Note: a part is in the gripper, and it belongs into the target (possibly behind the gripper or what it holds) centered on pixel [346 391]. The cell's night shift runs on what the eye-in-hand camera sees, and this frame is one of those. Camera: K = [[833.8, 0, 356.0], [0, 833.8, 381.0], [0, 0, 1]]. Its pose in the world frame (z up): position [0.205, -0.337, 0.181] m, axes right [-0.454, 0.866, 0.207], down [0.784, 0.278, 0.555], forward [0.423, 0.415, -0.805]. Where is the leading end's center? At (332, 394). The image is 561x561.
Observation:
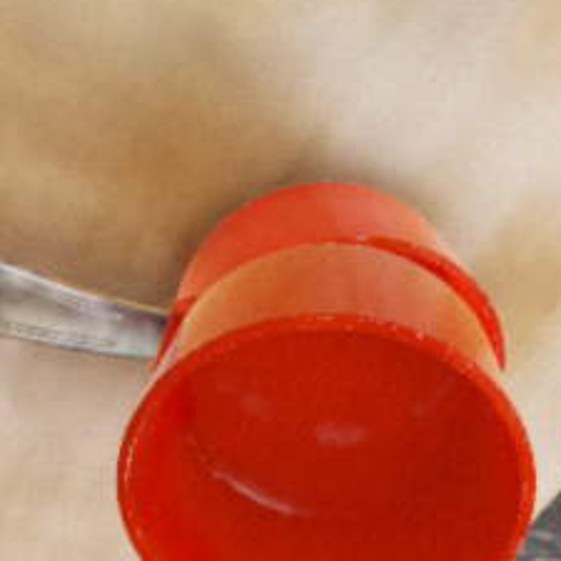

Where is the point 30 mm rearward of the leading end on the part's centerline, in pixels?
(328, 494)
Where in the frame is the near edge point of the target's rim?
(301, 255)
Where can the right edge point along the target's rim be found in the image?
(496, 340)
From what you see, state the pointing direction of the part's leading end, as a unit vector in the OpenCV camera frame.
[-0.01, -0.49, 0.87]
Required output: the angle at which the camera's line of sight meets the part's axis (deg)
30°
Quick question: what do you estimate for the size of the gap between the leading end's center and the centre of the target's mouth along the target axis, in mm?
24 mm
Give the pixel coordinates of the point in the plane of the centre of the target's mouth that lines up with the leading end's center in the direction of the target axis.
(311, 329)
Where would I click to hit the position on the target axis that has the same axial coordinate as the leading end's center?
(370, 459)
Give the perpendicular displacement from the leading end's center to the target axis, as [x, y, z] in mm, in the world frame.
[11.3, 14.2, 0.0]
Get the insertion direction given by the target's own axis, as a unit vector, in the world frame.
[0.00, 0.00, -1.00]
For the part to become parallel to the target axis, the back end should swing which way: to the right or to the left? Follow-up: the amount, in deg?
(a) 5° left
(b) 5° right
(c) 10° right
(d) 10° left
c
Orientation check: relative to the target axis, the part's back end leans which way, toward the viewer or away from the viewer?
Toward
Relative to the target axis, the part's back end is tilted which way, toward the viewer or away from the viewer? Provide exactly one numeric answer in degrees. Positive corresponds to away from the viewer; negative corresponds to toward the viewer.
-8
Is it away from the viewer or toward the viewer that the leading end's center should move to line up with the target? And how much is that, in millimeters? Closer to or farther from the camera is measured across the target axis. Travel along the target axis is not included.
Away, 18 mm
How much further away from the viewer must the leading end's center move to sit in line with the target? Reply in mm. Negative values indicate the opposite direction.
18
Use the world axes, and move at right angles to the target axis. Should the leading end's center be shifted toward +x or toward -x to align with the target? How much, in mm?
+x, 11 mm
